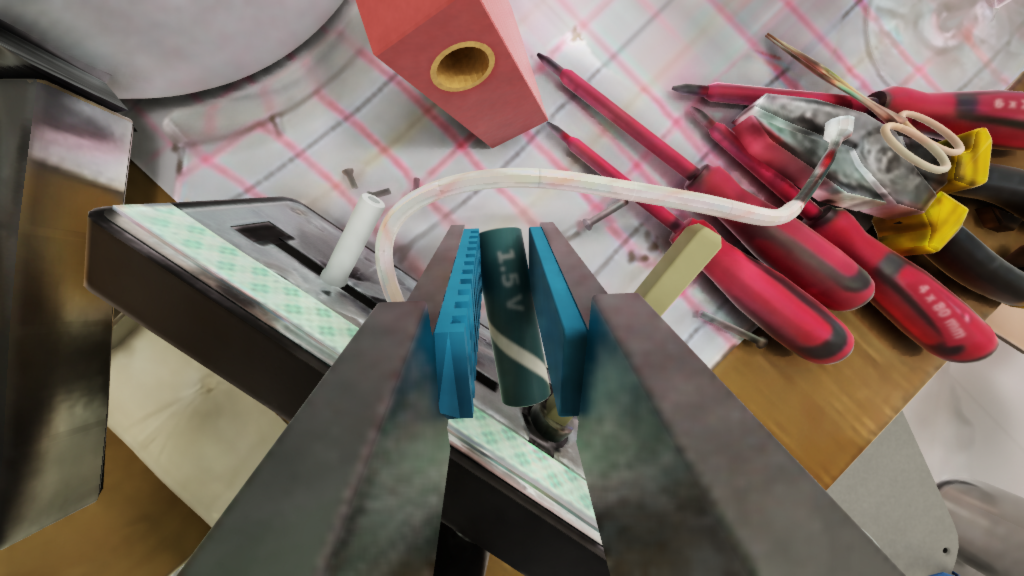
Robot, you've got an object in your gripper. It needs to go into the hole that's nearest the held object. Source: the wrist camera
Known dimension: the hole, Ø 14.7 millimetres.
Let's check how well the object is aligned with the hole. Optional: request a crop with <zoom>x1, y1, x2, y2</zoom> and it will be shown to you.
<zoom>220, 20, 710, 510</zoom>
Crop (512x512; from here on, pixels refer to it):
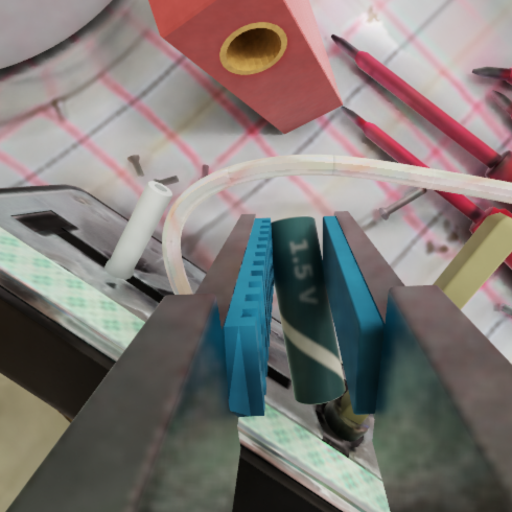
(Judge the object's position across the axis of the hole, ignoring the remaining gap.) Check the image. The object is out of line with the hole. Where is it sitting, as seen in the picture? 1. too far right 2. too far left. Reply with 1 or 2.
2
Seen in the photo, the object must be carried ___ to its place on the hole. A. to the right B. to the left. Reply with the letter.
A
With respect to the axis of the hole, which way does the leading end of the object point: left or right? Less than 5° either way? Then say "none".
Right
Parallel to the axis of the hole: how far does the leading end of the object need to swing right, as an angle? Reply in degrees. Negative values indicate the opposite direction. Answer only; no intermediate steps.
-8
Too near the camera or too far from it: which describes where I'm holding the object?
Too far from it.
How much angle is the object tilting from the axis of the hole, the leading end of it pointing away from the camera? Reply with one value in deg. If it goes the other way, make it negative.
1
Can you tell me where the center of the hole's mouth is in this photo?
(254, 51)
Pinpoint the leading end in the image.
(289, 221)
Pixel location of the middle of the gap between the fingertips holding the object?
(296, 245)
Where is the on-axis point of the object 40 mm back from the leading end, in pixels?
(316, 371)
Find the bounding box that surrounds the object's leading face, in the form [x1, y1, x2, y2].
[264, 215, 314, 228]
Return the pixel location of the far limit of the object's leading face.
(291, 226)
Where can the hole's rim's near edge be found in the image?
(248, 30)
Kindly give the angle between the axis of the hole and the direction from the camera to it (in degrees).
55°
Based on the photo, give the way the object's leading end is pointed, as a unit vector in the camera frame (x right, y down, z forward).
[-0.18, -0.98, 0.01]
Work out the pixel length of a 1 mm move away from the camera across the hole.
2.7
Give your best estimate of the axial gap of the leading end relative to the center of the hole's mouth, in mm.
44.5 mm
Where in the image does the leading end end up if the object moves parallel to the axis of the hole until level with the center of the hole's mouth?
(236, 61)
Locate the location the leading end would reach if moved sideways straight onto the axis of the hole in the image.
(307, 214)
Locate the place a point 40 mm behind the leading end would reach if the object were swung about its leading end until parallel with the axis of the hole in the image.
(336, 365)
